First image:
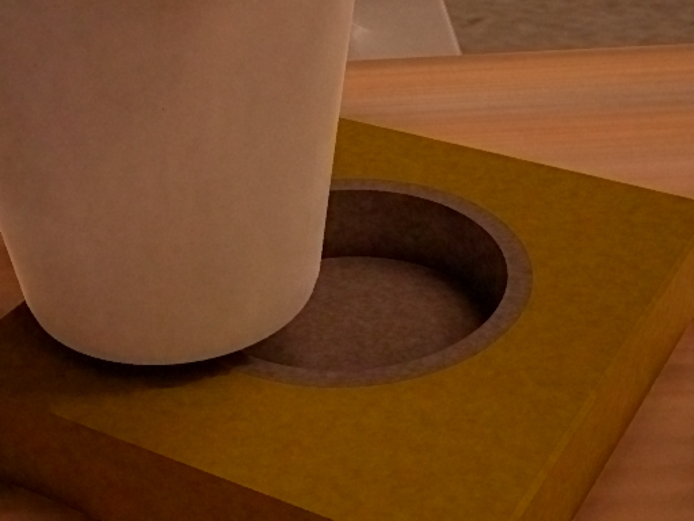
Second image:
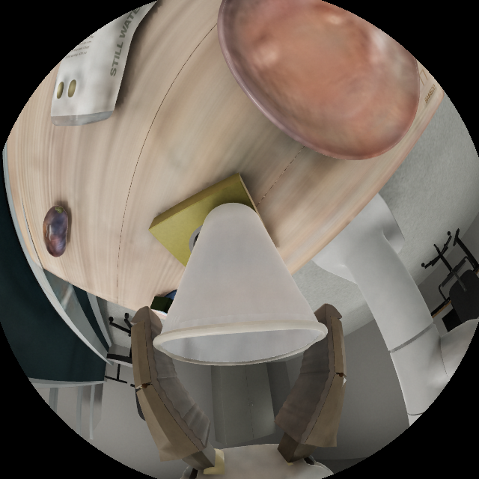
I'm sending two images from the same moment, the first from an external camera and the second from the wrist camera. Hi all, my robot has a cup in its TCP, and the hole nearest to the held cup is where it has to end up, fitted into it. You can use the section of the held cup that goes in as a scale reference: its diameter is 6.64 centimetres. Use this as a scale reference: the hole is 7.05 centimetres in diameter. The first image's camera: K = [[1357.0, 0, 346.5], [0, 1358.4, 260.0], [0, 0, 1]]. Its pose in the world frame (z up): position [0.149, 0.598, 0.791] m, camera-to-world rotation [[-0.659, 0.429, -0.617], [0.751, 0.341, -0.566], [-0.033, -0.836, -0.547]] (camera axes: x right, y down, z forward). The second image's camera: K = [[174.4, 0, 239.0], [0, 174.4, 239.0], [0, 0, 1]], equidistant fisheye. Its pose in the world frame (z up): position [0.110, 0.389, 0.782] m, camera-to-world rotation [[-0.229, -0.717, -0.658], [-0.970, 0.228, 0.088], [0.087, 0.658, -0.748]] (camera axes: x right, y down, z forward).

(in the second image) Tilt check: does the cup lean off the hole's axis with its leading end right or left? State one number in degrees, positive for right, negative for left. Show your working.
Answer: Leading end at (232, 226)
50 mm back along its center line: (234, 262)
If it were straight, that would be at (235, 262)
The difference has a component of 0.7 px left
At about 1.15 px/mm, that's 0.7 / 1.15 = 0.6 mm
Its back end leans asin(0.6 / 50) = 1° that way, so its leading end points right
Answer: +1

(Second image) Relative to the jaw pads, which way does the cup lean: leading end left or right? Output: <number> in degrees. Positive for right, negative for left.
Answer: 0

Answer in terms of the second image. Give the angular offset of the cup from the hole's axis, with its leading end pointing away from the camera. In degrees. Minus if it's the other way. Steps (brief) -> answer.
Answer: If it were straight, the cup would be seen about 37° from end-on
It's seen about 38° from end-on
Its back end leans 38 - 37 = 1° farther from the camera, so its leading end points closer to the camera
Answer: -1

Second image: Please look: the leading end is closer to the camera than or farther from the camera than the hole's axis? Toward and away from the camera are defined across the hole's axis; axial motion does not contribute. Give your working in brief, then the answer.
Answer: The second image: leading end at (232, 226), hole at (221, 247)
The first image: leading end at (174, 277), hole at (346, 271)
Let g be the gap along the axis, d the offset away from the second image's camera, and s the offset to the right in the second image
s ≈ 13.2 mm
In the second image it looks -21.7 mm out along the axis: 0.69 g + 0.72 d - 0.03 s = -21.7
In the first image it looks -36.3 mm across the axis (right is positive): 0.83 d - 0.55 s = -36.3
Solving: g = 5.6 mm, d = -35.0 mm
Answer: closer

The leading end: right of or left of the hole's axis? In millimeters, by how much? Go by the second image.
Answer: 13.2 mm right
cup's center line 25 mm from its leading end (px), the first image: (163, 174)
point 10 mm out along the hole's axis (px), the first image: (344, 232)
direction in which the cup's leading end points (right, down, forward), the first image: [0.02, 0.83, 0.55]
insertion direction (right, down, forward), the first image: [0.03, 0.84, 0.55]
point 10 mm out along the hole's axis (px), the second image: (221, 253)
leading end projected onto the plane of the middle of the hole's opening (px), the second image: (232, 223)
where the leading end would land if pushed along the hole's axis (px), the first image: (176, 299)

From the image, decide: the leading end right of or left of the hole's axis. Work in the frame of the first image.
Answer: left

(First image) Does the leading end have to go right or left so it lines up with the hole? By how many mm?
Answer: 36.8 mm right

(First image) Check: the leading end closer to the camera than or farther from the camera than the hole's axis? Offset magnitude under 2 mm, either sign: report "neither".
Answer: closer

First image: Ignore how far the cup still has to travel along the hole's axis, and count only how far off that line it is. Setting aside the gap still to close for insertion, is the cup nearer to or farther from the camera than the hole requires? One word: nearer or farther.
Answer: nearer
